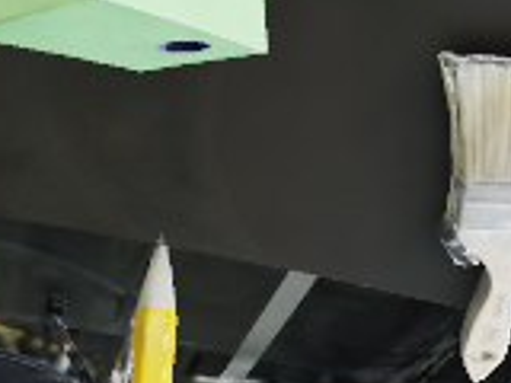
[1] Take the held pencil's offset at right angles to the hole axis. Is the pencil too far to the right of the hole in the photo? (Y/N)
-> N
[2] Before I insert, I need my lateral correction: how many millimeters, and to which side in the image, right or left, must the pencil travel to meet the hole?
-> 5.3 mm, right
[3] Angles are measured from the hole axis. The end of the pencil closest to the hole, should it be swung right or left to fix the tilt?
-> It should be swung left.
